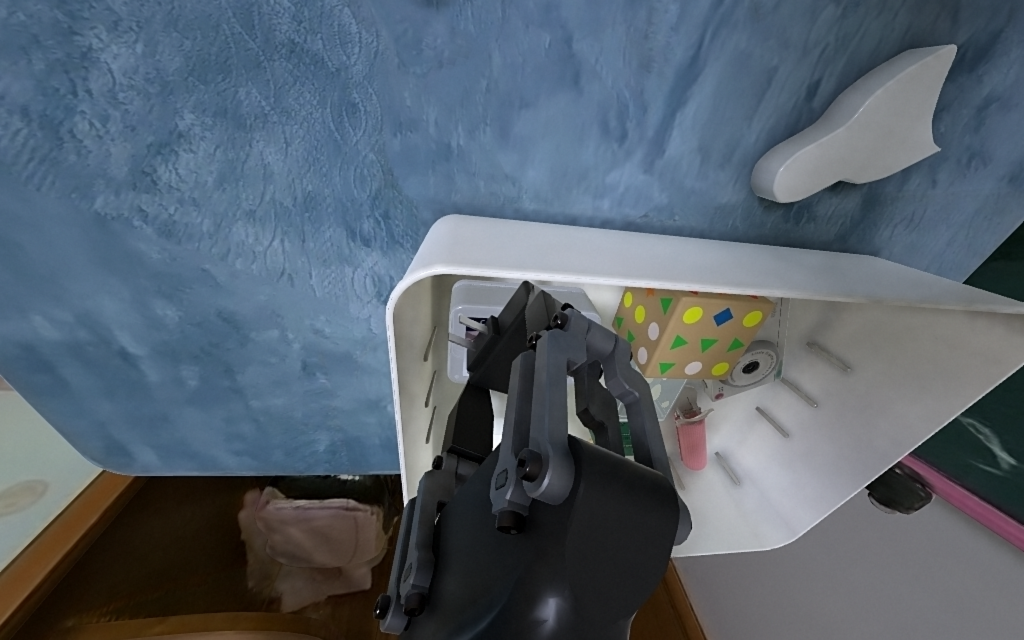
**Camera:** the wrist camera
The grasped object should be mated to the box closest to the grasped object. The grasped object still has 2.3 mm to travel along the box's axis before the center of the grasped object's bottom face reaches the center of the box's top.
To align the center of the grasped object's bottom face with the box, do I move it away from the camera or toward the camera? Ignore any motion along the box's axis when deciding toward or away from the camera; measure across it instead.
Away
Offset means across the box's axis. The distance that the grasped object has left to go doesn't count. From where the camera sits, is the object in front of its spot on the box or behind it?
in front
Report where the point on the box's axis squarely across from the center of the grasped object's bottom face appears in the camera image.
x=523, y=353
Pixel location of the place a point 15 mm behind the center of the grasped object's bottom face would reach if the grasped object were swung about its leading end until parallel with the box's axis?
x=520, y=346
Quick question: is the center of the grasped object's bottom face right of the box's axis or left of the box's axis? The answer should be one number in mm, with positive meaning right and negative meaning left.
-0.7
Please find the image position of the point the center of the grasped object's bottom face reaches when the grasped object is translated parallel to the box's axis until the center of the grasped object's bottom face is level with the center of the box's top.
x=516, y=328
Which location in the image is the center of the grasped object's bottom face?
x=517, y=330
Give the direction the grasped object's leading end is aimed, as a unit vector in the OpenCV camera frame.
[-0.12, -0.56, 0.82]
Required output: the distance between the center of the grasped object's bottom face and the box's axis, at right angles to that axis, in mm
17.9 mm
